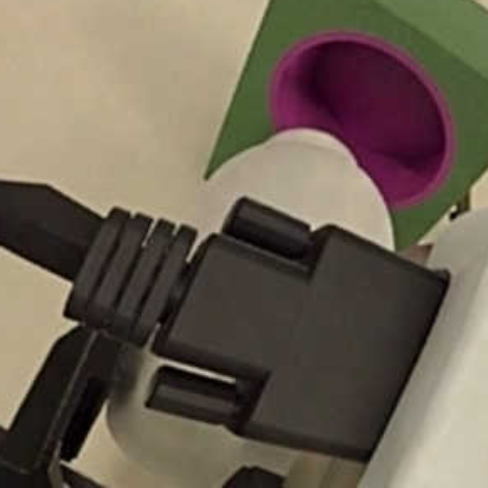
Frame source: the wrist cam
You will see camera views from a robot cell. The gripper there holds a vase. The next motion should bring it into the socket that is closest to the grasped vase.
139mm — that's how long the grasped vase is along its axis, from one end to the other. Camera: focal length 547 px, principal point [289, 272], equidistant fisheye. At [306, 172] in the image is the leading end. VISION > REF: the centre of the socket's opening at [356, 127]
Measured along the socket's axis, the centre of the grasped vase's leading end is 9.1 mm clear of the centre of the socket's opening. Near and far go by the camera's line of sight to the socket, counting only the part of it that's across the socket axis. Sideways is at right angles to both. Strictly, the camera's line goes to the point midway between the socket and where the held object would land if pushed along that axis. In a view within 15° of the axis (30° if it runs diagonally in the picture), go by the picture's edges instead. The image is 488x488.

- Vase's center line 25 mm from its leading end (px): [297, 207]
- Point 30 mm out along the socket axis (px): [324, 163]
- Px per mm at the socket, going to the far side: 1.9
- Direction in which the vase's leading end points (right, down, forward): [0.16, -0.70, 0.69]
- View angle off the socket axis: 38°
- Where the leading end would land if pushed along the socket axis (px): [315, 162]
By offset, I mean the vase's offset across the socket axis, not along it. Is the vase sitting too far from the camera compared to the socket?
Yes
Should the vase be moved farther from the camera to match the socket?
No
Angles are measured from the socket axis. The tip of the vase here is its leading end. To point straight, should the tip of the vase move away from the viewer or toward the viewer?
toward
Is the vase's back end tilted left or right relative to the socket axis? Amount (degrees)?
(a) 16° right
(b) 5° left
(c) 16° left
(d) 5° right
a
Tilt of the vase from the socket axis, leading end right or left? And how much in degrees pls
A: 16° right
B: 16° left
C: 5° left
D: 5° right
B
